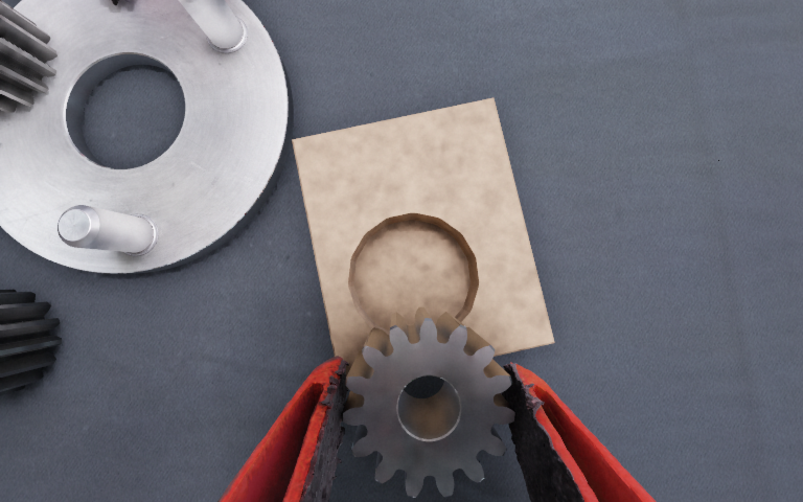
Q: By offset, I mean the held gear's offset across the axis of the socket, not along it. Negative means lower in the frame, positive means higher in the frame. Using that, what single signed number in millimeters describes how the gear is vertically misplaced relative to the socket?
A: -30.6 mm
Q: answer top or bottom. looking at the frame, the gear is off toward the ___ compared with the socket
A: bottom
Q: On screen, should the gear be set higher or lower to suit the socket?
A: higher
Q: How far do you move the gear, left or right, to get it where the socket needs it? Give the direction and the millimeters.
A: 2.4 mm left
